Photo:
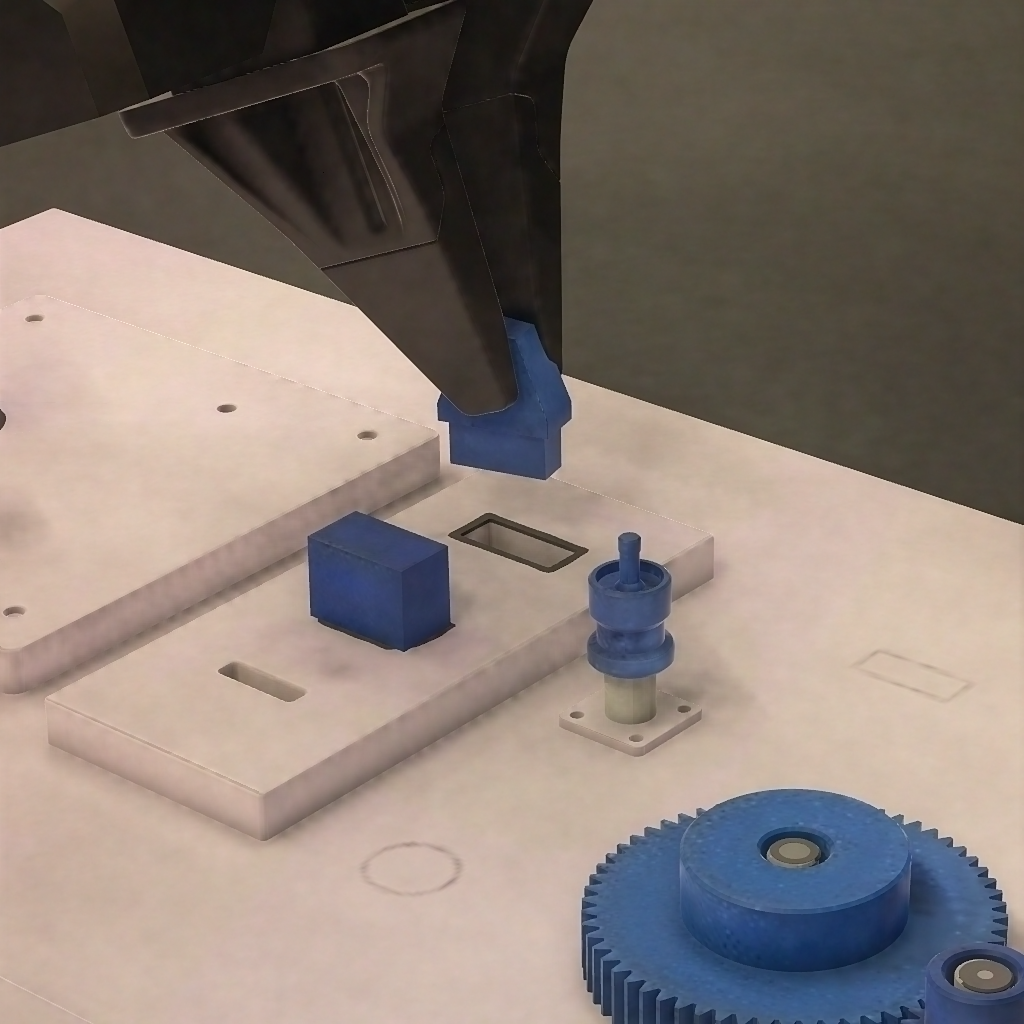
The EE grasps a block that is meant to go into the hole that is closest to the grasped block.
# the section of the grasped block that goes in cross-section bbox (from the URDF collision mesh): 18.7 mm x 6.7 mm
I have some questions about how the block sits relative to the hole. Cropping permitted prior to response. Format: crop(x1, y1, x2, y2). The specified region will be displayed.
crop(390, 390, 670, 670)
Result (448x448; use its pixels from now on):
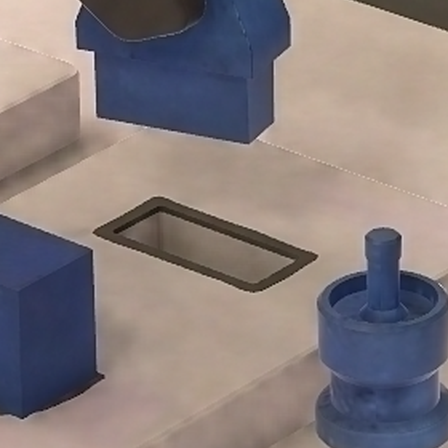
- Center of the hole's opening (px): x=206, y=244
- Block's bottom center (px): x=185, y=119
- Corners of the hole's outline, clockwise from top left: x=109, y=231, x=159, y=204, x=303, y=257, x=253, y=285
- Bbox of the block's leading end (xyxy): [95, 94, 275, 145]
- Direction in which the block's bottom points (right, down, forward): [0.02, 0.90, 0.43]
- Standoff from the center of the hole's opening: 14 mm
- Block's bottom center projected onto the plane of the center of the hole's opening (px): x=187, y=236
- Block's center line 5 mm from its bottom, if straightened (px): x=184, y=78
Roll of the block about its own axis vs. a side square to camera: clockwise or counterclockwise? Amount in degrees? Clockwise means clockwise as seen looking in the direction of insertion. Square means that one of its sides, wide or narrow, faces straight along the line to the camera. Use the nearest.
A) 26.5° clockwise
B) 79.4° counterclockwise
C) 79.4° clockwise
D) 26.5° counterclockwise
A
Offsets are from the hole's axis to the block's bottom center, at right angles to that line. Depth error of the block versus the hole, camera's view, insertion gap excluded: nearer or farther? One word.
farther
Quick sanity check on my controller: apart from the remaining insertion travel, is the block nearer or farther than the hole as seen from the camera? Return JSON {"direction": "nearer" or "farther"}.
{"direction": "farther"}
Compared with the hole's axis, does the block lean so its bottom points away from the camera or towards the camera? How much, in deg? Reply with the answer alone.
Towards, 0.7°
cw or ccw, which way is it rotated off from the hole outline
ccw
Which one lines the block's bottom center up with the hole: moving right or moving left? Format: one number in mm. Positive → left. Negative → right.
-2
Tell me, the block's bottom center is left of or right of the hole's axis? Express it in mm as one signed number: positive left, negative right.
2
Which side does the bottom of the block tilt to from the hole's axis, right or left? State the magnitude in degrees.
Right, 0.4°
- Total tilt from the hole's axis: 0.8°
